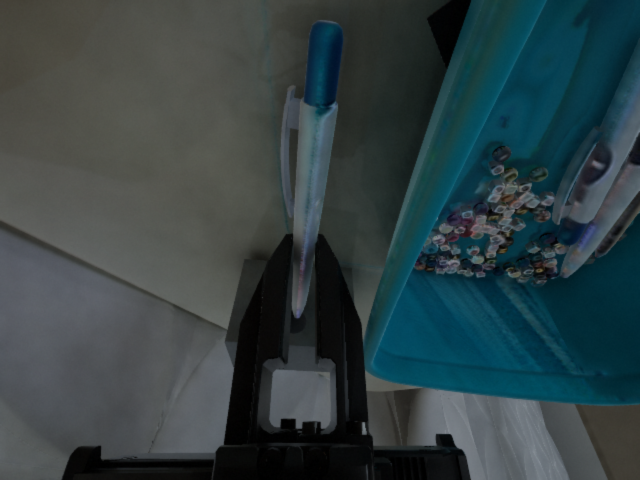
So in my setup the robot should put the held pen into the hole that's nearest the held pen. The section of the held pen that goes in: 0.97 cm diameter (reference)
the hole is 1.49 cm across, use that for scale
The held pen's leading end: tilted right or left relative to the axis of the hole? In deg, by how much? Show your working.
Leading end at (297, 316)
50 mm back along its center line: (302, 263)
If it were straight, that would be at (303, 268)
The difference has a component of 1.4 px left
At about 2.11 px/mm, that's 1.4 / 2.11 = 0.7 mm
Its rear end leans asin(0.7 / 50) = 1° that way, so its leading end points right
=> 1° right
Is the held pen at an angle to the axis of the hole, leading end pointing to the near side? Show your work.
Leading end at (297, 316)
50 mm back along its center line: (302, 263)
If it were straight, that would be at (303, 268)
The difference has a component of 5.0 px to the far side
At about 1.72 px/mm, that's 5.0 / 1.72 = 2.9 mm
Its rear end leans asin(2.9 / 50) = 3° that way, so its leading end points to the near side
=> yes
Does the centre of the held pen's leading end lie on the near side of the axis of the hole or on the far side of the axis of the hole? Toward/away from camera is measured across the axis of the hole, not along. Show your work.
Leading end at (297, 316), hole at (294, 321)
Gap along the axis ≈ 2.2 mm
Pushed straight in, it lands at (296, 317)
Its miss has a component of 4.2 px to the far side
Scale that way ≈ 1.56 px/mm
Offset = 4.2 / 1.56 = 2.7 mm
=> far side
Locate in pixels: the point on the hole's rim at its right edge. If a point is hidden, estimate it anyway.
(306, 322)
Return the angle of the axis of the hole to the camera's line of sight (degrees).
25
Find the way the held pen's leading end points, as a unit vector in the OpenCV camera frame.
[-0.11, 0.70, 0.71]
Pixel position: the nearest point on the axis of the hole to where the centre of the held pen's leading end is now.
(294, 319)
